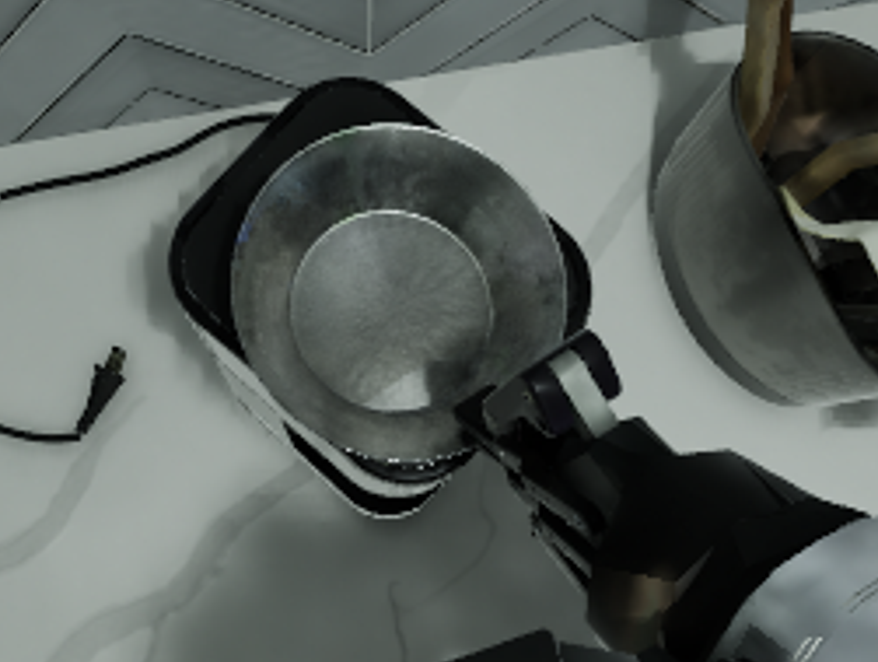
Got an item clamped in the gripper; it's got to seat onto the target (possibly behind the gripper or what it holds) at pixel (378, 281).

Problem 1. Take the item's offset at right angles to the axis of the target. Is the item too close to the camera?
Yes.
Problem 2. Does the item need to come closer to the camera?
No.
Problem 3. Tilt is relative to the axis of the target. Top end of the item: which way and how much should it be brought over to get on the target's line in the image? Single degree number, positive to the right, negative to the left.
-6°
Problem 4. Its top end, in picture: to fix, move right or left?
left
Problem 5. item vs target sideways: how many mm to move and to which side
6.5 mm, left
